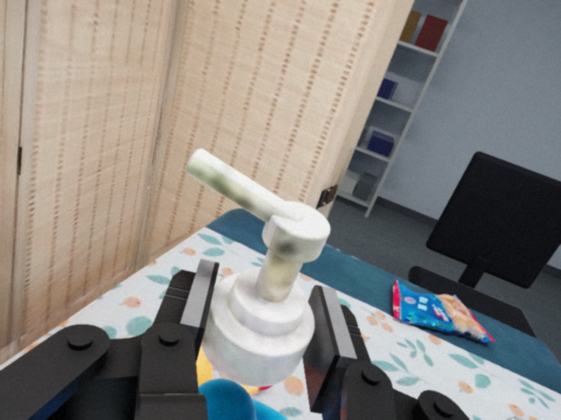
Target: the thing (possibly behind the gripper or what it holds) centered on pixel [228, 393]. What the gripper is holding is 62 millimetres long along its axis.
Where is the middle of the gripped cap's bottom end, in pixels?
[251, 340]

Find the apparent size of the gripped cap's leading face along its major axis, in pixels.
105 px

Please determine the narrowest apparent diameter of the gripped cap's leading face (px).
82 px

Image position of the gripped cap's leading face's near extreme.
[234, 383]

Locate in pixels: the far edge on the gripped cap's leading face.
[263, 306]

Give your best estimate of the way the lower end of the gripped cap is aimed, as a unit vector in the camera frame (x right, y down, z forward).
[-0.31, 0.82, 0.49]

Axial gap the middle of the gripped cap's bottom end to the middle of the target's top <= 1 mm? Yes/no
no

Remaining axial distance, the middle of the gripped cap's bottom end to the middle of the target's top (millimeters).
31.4 mm

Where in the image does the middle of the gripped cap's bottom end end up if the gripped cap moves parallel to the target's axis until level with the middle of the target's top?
[227, 402]

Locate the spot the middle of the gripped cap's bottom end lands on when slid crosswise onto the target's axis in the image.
[251, 332]

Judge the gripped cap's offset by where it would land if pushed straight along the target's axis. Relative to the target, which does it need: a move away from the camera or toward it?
away

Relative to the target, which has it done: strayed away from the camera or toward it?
toward

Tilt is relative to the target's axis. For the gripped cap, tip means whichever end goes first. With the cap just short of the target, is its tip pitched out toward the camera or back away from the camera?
Back away from the camera
